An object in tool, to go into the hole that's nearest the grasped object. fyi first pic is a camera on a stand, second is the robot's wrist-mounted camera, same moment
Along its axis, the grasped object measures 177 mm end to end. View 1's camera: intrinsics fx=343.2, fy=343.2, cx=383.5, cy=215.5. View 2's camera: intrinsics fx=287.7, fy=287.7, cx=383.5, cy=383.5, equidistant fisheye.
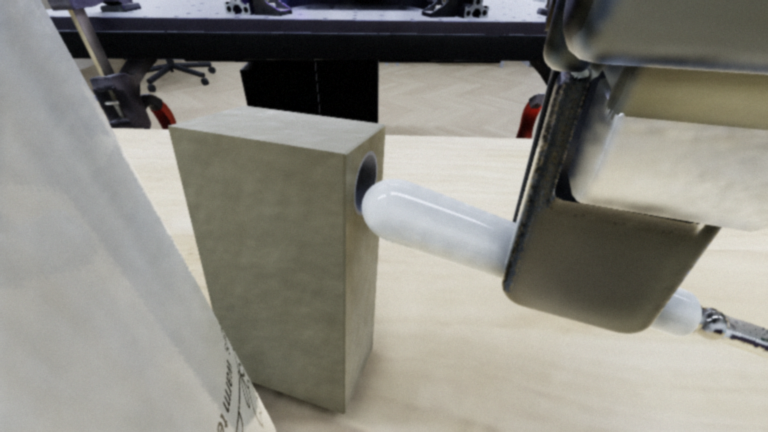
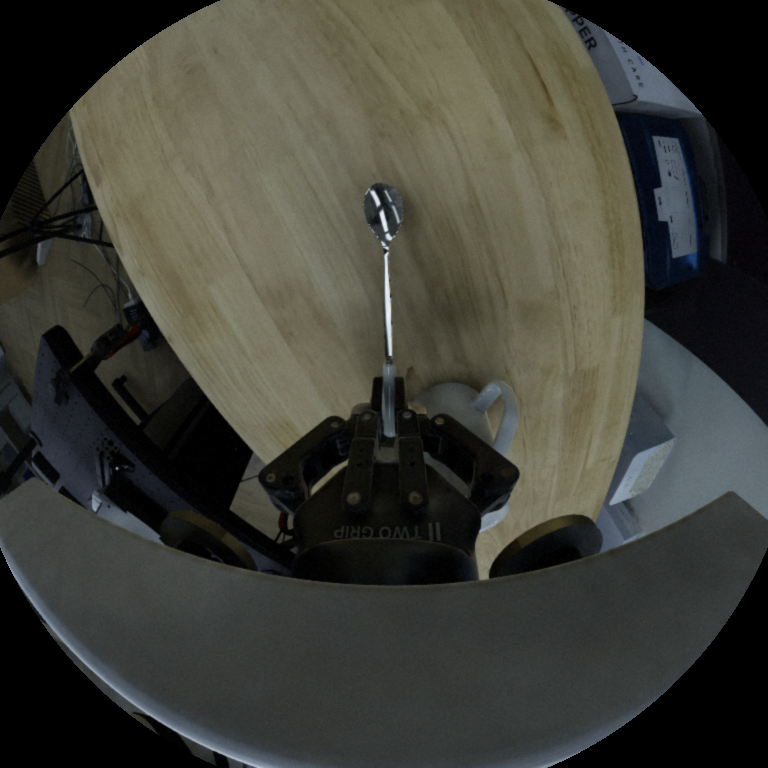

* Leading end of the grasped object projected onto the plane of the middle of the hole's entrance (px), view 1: (351,196)
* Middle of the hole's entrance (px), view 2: (379,437)

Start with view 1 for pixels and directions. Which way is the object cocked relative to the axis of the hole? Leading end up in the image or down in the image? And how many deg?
Up, 9°

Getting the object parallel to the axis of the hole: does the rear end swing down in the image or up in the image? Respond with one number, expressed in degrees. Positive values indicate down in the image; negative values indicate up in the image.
-9
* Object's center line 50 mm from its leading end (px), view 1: (619,289)
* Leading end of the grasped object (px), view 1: (364,198)
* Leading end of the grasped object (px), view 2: (390,435)
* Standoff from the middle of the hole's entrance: 2.8 mm
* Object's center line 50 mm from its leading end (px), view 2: (389,378)
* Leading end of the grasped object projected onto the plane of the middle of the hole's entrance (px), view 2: (390,438)
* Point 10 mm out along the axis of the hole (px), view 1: (407,190)
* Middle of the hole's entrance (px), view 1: (366,183)

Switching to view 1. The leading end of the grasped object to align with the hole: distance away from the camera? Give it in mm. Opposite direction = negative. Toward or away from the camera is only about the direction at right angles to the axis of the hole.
8.6

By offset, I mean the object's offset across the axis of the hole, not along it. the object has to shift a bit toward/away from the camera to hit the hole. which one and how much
away, 8.6 mm
